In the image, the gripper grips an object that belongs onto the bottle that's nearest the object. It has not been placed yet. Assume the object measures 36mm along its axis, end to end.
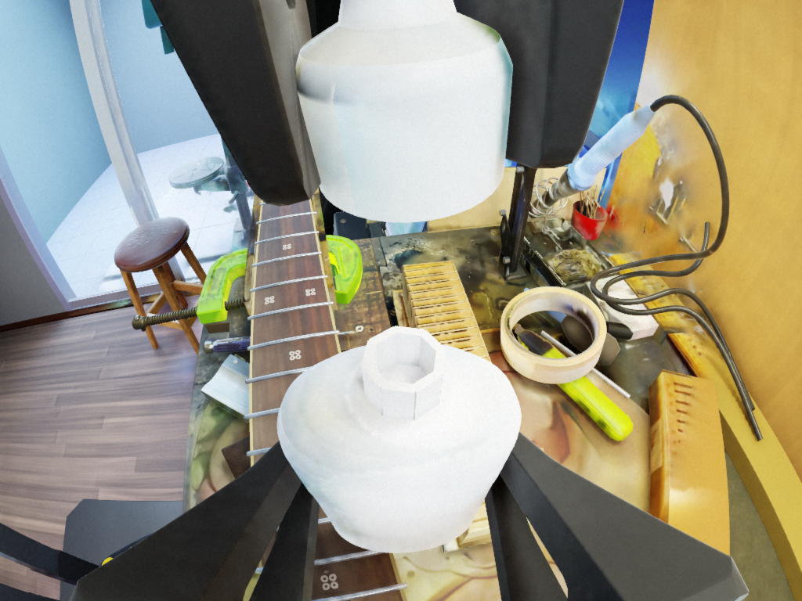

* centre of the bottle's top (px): (404, 357)
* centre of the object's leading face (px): (410, 161)
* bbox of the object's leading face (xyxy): [317, 119, 504, 222]
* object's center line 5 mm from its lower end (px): (405, 110)
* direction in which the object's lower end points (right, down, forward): [0.08, 0.60, 0.80]
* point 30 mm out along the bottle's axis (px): (403, 155)
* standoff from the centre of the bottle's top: 30 mm
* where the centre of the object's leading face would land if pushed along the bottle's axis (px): (407, 369)
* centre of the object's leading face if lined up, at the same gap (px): (403, 151)
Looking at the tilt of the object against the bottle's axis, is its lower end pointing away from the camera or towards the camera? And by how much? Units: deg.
away, 9 degrees
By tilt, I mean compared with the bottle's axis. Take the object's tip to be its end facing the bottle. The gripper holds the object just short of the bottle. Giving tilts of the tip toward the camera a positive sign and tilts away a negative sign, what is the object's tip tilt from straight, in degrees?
-9°
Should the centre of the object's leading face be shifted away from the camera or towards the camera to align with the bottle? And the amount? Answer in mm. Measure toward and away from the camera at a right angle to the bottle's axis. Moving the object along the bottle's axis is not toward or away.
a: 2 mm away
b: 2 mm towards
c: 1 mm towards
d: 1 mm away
a
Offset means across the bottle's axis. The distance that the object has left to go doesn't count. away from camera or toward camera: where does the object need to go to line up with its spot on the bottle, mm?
away from camera, 2 mm
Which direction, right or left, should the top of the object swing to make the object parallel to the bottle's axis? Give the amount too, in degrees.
right, 4 degrees
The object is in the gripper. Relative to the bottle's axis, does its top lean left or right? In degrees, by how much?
left, 4 degrees
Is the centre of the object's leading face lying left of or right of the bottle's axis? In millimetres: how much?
right, 1 mm
